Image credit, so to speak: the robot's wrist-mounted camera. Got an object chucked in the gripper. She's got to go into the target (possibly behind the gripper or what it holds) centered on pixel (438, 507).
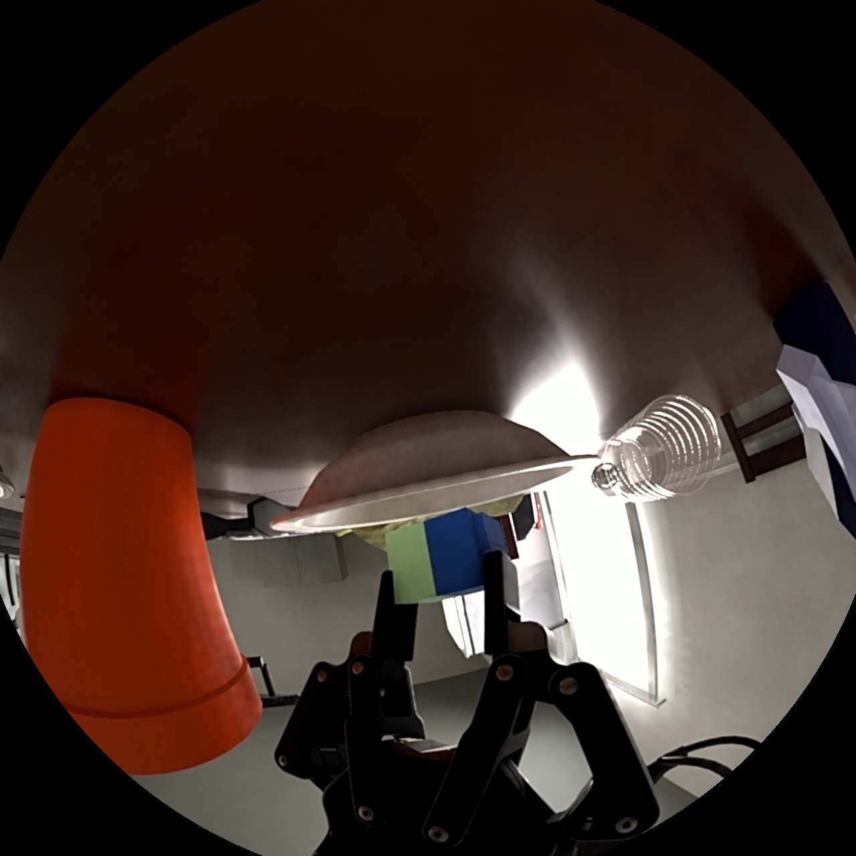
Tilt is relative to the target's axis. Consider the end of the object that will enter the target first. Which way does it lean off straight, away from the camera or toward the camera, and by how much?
Away from the camera, 17°

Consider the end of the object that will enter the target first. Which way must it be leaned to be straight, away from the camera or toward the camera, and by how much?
Toward the camera, 17°

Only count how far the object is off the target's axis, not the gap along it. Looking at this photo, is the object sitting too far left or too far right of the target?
It's sitting too far left.
